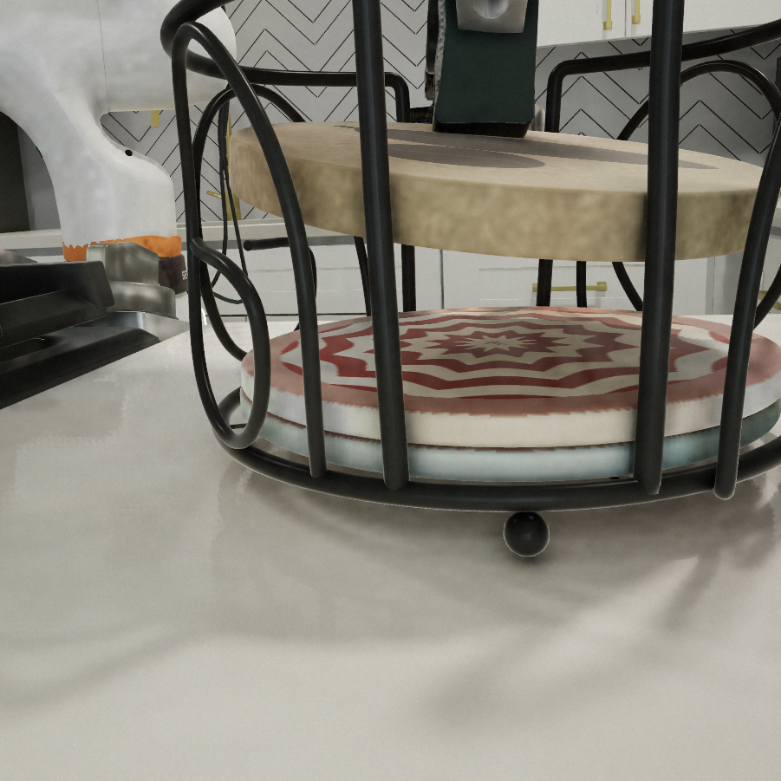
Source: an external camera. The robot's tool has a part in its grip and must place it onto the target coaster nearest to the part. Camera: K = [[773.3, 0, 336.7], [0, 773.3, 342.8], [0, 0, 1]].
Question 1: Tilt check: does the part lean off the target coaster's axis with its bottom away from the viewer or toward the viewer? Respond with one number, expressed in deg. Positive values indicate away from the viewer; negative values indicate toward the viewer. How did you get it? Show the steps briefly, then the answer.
If it were straight, the part would be seen about 90° from end-on
It's seen about 81° from end-on
Its back end leans 90 - 81 = 9° toward the viewer, so its bottom points away from the viewer
Final answer: 9
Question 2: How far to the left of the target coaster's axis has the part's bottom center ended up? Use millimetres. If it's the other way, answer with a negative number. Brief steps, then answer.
Bottom at [487, 197], target coaster at [495, 342]
Gap along the axis ≈ 28.7 mm
Pushed straight on, it lands at [490, 343]
Its miss has a component of 5.7 px to the left
Scale that way ≈ 5.11 px/mm
Offset = 5.7 / 5.11 = 1.1 mm
Final answer: 1.1
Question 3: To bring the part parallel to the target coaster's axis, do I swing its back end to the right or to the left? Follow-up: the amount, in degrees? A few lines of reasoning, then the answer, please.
Bottom at [487, 197]
10 mm back along its center line: [494, 144]
If it were straight, that would be at [486, 143]
The difference has a component of 7.6 px to the right
At about 5.39 px/mm, that's 7.6 / 5.39 = 1.4 mm
Its back end leans asin(1.4 / 10) = 8° that way, so its bottom points to the left
Final answer: 8 degrees left
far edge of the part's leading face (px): [492, 166]
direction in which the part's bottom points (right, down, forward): [-0.06, 0.94, 0.35]
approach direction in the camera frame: [0.05, 0.98, 0.18]
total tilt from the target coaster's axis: 12 degrees
